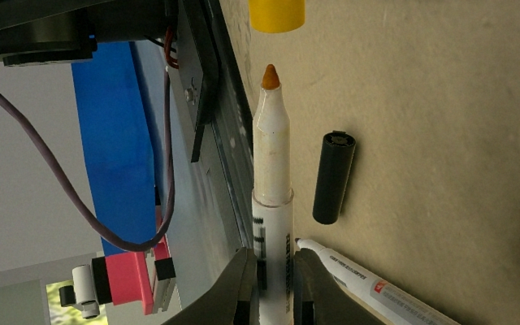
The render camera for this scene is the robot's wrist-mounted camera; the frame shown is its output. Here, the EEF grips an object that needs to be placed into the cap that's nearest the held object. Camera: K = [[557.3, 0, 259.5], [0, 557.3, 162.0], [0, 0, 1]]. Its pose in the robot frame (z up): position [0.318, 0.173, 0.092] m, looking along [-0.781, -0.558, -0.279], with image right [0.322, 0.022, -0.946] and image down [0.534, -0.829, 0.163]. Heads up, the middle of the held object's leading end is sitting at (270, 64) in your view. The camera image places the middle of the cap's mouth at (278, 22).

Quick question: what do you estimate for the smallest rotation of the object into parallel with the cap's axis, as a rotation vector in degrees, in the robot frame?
[2, 0, 4]
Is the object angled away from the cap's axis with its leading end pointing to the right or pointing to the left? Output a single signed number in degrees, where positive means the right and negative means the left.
+3
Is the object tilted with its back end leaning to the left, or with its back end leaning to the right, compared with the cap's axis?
left
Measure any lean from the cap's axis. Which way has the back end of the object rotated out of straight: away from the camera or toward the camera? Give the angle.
Away from the camera, 3°
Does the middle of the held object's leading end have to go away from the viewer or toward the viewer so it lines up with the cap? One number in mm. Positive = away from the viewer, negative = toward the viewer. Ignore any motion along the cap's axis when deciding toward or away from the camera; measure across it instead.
+6
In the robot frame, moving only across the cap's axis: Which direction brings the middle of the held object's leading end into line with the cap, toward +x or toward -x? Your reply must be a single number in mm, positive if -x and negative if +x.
+5
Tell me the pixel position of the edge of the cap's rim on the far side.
(277, 13)
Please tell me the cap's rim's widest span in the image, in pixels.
47 px
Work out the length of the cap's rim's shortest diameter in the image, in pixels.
18 px
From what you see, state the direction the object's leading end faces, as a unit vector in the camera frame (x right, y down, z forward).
[-0.03, -0.78, -0.63]
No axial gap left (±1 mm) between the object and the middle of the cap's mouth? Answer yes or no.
no
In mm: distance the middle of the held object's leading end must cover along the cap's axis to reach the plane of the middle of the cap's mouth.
6 mm
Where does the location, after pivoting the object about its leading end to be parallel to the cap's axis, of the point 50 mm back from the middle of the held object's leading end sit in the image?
(285, 248)
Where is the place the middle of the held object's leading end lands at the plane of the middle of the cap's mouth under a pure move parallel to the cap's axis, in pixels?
(268, 35)
